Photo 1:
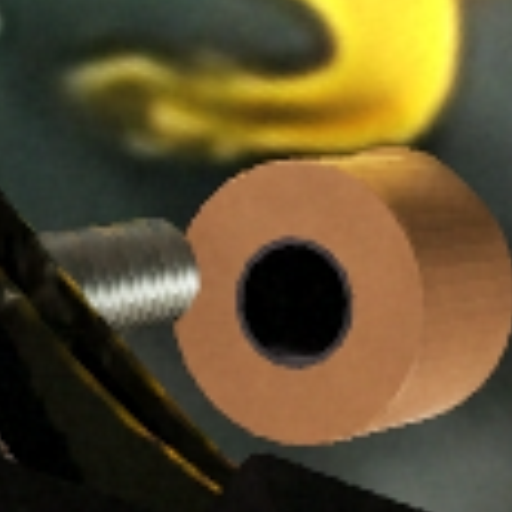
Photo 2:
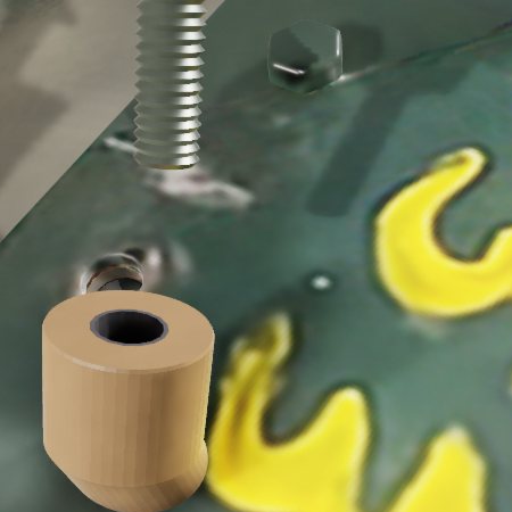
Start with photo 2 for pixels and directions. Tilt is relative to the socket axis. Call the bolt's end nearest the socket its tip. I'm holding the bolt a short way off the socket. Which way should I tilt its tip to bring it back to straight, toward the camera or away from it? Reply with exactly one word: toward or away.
away
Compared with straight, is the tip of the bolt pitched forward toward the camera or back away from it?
The tip is pitched forward toward the camera.
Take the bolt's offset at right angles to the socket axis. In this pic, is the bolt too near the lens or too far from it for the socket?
Too near
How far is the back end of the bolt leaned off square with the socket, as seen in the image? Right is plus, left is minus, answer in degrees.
-2°
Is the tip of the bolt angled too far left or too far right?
Too far right
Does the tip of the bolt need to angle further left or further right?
Further left
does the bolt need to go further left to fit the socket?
yes
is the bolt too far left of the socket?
no
